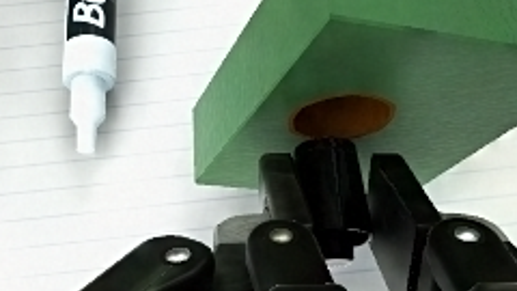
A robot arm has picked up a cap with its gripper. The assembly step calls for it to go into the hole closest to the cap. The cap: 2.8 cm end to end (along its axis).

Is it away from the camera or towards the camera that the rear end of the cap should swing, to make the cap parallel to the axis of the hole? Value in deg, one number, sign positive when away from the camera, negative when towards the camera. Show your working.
Leading end at (324, 148)
20 mm back along its center line: (331, 228)
If it were straight, that would be at (333, 227)
The difference has a component of 0.4 px away from the camera
At about 1.32 px/mm, that's 0.4 / 1.32 = 0.3 mm
Its rear end leans asin(0.3 / 20) = 1° that way, so its leading end points towards the camera
Answer: -1

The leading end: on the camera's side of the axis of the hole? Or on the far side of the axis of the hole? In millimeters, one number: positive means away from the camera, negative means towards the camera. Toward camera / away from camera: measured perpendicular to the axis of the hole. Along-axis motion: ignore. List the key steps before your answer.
Leading end at (324, 148), hole at (340, 118)
Gap along the axis ≈ 2.1 mm
Pushed straight in, it lands at (323, 140)
Its miss has a component of 19.8 px away from the camera
Scale that way ≈ 1.81 px/mm
Offset = 19.8 / 1.81 = 10.9 mm
Answer: 10.9

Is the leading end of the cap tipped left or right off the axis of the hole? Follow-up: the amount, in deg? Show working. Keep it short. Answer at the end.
Leading end at (324, 148)
20 mm back along its center line: (331, 228)
If it were straight, that would be at (333, 227)
The difference has a component of 1.9 px left
At about 4.41 px/mm, that's 1.9 / 4.41 = 0.4 mm
Its rear end leans asin(0.4 / 20) = 1° that way, so its leading end points right
Answer: 1° right

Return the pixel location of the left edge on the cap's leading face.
(293, 151)

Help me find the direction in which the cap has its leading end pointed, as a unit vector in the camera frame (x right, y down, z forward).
[-0.01, -0.92, 0.40]

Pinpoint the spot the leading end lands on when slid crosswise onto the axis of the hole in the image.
(341, 127)

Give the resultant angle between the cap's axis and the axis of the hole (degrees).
1
